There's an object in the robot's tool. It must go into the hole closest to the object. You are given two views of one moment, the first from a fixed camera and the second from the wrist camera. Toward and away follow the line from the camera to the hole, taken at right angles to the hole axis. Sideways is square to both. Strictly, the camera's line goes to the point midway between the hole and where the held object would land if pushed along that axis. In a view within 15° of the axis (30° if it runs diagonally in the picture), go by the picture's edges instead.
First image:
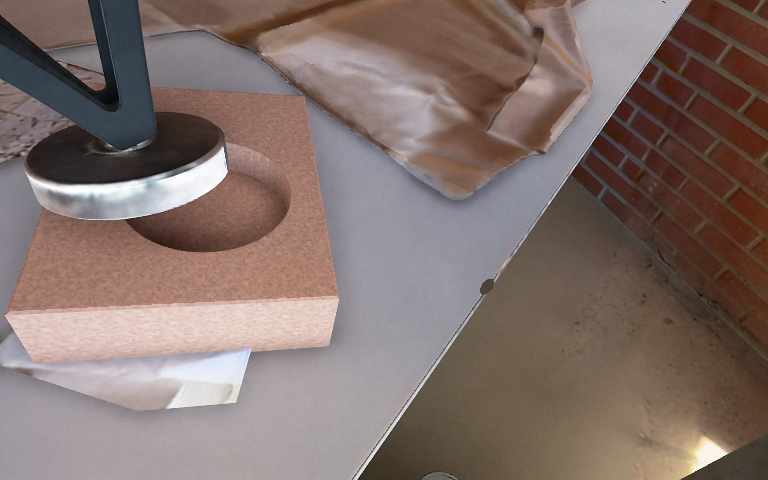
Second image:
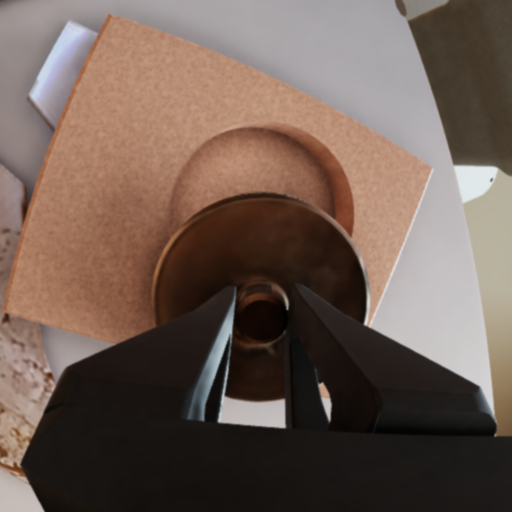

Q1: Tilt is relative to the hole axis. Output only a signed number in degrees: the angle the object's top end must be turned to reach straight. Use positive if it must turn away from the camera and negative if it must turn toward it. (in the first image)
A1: -15
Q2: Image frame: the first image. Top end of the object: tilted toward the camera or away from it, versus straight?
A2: Away
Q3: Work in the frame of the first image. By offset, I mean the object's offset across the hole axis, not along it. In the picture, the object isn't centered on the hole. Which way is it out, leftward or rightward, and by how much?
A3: Leftward, 25 mm
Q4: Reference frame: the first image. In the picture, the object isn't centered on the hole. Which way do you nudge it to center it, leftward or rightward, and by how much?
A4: Rightward, 25 mm
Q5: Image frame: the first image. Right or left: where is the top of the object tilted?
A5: left
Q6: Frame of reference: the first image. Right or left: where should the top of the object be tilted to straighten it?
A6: right
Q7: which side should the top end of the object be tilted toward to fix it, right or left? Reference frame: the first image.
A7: right
